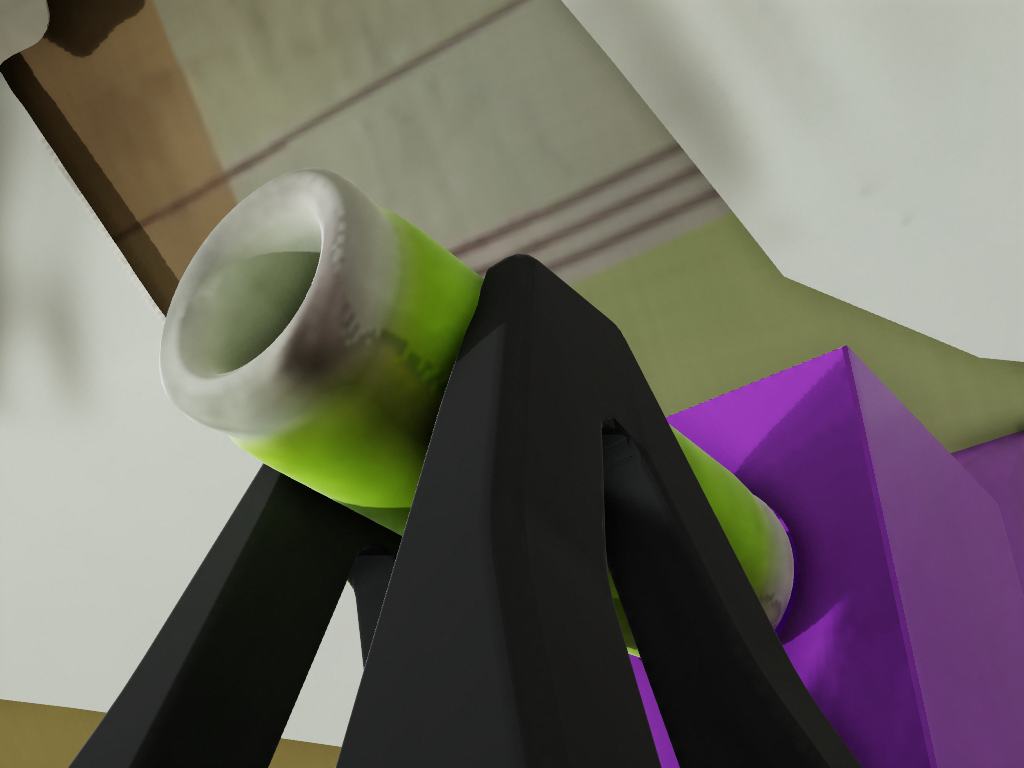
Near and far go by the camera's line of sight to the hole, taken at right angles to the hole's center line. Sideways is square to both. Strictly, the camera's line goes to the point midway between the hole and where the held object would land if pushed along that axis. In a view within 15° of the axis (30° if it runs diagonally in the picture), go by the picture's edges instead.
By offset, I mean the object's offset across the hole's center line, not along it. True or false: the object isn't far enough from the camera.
True

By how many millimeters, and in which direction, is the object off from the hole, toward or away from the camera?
3 mm toward the camera
